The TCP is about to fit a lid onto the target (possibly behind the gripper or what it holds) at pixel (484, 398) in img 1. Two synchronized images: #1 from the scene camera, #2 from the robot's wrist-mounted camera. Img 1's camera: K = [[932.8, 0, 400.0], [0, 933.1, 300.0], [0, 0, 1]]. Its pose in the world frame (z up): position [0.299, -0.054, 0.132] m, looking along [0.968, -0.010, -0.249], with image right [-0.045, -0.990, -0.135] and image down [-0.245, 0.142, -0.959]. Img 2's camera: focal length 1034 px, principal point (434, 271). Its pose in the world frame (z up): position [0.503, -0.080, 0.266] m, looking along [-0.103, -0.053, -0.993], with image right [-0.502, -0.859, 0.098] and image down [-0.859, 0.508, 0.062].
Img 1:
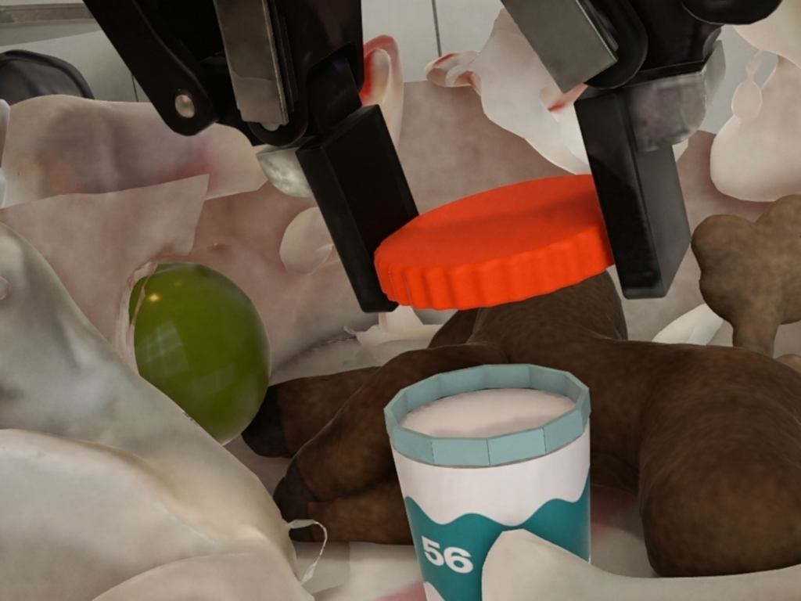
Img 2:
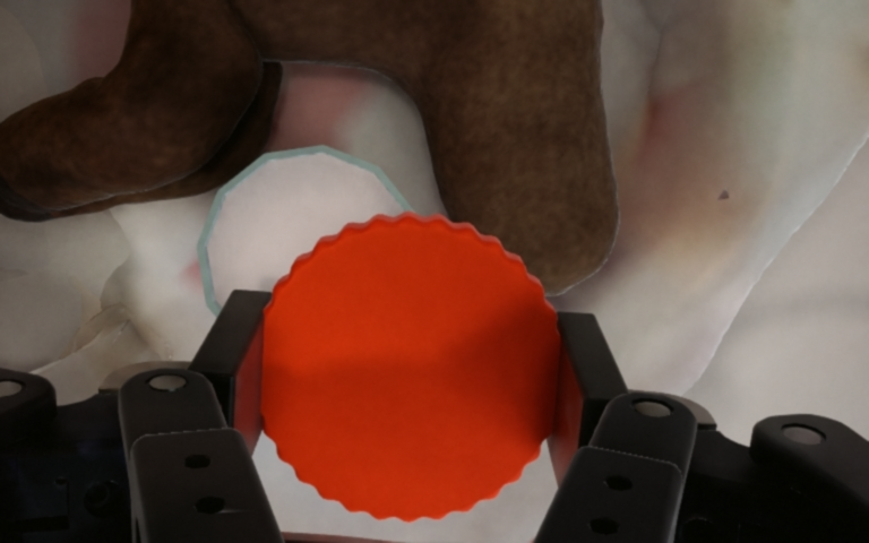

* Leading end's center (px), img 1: (513, 255)
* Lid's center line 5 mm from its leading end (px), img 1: (507, 231)
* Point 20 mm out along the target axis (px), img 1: (474, 313)
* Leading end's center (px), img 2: (409, 362)
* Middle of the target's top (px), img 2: (311, 258)
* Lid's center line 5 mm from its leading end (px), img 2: (408, 370)
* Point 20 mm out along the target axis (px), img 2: (309, 264)
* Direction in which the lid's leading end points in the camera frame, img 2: [-0.01, -0.19, 0.98]
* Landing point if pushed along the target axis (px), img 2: (395, 335)
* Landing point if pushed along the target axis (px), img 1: (532, 431)
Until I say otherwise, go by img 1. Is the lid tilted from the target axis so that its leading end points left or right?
Right
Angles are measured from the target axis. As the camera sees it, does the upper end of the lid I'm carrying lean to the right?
No
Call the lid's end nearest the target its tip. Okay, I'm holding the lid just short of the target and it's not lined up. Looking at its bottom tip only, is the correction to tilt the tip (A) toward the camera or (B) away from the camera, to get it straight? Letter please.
A
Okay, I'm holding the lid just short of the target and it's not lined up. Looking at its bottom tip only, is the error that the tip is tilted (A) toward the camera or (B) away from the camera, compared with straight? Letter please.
B
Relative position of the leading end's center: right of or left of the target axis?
Right
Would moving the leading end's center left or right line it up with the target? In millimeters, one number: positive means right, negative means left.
-9
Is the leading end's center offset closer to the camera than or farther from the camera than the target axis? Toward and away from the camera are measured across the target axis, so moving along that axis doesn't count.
Closer
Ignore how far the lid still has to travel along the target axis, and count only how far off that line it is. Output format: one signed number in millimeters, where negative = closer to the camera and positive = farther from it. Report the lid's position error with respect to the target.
-21
